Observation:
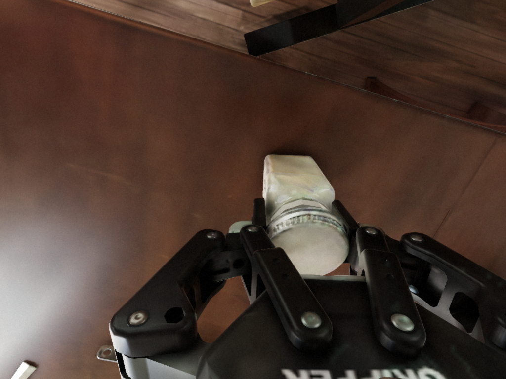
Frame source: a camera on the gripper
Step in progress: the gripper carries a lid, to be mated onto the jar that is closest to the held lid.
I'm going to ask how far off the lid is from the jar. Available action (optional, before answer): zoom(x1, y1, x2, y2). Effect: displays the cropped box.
zoom(230, 160, 380, 310)
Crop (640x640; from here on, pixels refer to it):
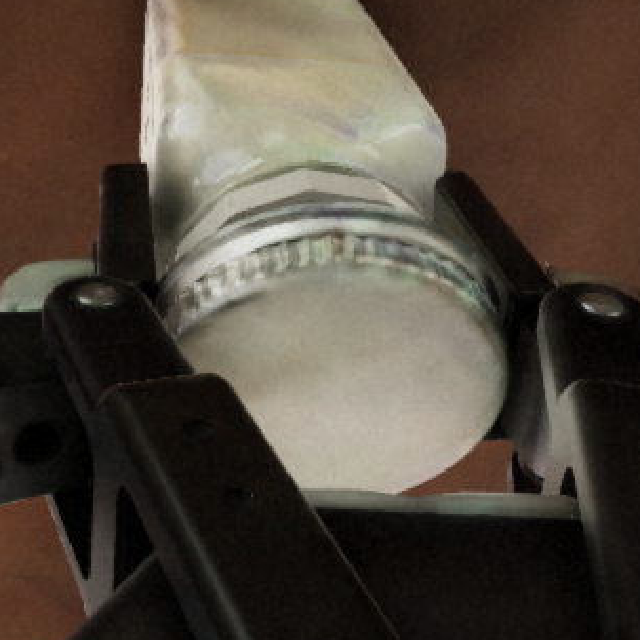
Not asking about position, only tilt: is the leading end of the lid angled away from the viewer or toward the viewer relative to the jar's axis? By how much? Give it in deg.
12° toward
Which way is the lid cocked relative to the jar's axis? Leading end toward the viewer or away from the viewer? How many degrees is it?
12° toward
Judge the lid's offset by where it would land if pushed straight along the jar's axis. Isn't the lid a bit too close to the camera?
Yes
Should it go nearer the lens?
No
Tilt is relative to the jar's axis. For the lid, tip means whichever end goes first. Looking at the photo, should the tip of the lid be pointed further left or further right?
It should be pointed further left.
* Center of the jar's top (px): (314, 324)
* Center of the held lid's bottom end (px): (316, 337)
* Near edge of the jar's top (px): (277, 197)
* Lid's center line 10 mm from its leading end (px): (327, 398)
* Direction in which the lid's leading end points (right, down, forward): [0.02, -0.57, 0.82]
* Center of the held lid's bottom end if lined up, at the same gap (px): (321, 348)
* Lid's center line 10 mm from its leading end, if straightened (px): (329, 383)
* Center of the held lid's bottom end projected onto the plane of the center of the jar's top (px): (309, 313)
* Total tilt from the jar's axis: 13°
